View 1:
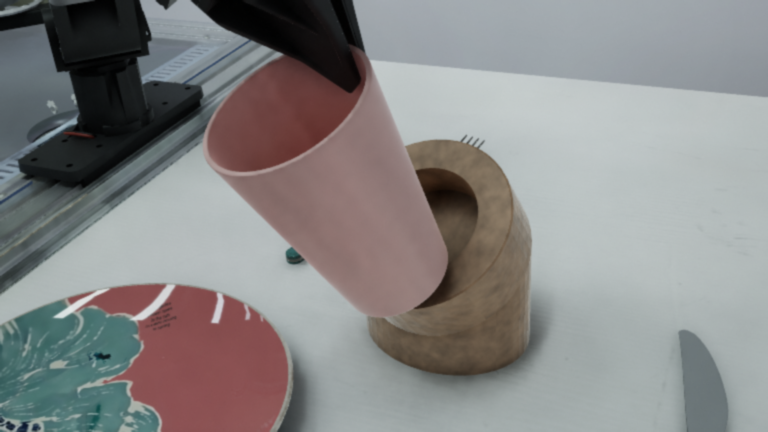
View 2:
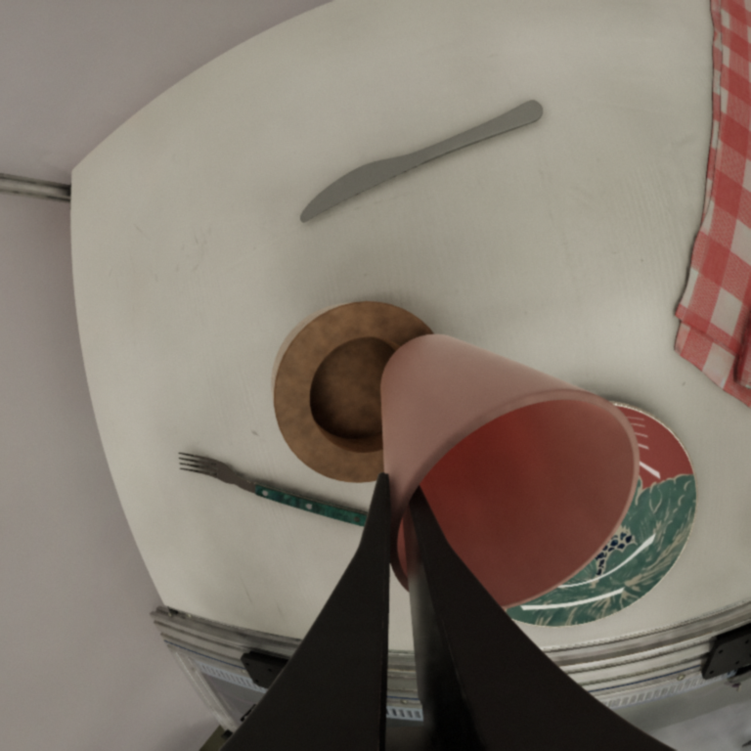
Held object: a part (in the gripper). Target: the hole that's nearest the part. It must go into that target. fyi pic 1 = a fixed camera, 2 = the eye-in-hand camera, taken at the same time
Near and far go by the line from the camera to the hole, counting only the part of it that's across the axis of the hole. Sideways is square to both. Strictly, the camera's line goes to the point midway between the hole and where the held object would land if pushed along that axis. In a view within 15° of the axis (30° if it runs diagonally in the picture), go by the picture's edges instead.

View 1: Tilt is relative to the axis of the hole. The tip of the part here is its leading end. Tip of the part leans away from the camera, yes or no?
No
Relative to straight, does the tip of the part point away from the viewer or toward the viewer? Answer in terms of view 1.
toward
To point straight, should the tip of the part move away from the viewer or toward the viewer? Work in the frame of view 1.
away
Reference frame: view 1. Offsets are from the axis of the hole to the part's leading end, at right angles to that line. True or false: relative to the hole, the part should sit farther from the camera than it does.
True
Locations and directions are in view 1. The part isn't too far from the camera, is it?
No, it isn't.
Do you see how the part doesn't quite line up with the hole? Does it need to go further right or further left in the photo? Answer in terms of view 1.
It needs to go further right.
